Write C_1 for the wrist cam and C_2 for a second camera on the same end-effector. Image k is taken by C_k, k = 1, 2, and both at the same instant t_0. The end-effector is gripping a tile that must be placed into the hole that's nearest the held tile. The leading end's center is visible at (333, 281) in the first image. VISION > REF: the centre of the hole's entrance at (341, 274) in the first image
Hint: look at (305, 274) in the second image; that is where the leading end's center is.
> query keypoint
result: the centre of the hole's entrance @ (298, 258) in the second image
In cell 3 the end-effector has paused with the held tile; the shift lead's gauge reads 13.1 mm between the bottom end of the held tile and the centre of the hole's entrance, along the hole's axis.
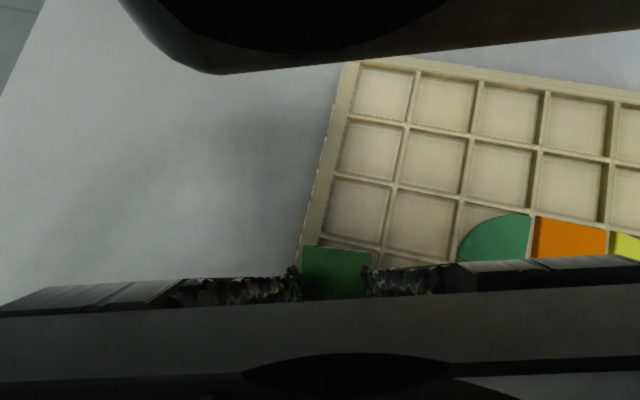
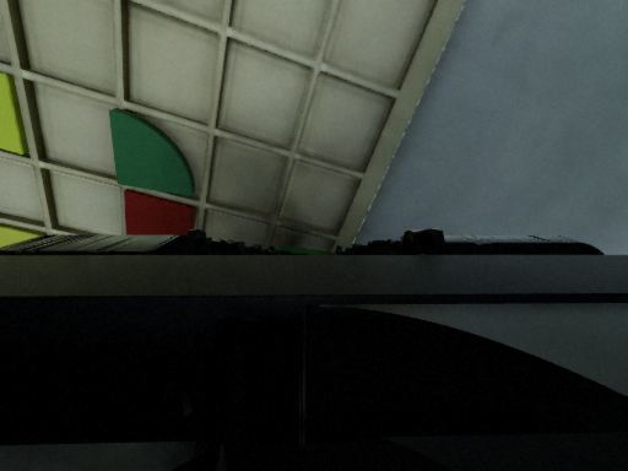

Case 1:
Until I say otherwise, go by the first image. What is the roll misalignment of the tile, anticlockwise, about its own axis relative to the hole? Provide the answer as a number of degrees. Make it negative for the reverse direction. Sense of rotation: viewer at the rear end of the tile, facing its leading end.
6
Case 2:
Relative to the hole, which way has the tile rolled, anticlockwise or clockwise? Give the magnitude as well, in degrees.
6° anticlockwise
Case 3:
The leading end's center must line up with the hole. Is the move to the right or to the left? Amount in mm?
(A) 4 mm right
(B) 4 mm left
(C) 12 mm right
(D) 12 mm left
A
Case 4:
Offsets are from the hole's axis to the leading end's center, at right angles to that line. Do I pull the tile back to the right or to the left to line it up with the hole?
right
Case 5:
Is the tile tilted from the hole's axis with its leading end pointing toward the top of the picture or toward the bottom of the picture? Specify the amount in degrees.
1° up
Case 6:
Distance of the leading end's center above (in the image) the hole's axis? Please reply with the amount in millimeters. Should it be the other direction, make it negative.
-1
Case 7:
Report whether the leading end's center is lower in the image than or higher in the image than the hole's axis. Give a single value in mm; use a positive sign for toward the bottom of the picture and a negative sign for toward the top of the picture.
1
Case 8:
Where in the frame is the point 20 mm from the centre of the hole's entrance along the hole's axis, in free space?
(342, 281)
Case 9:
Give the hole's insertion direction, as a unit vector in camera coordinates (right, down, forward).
[0.07, 0.16, 0.99]
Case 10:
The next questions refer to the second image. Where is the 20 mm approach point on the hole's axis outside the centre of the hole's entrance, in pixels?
(296, 287)
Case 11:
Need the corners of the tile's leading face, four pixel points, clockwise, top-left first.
(278, 243), (343, 253), (329, 301), (271, 293)
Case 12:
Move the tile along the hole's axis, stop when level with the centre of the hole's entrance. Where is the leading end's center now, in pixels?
(305, 256)
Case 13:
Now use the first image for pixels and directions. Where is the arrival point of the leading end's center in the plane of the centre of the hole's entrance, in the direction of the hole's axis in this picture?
(333, 277)
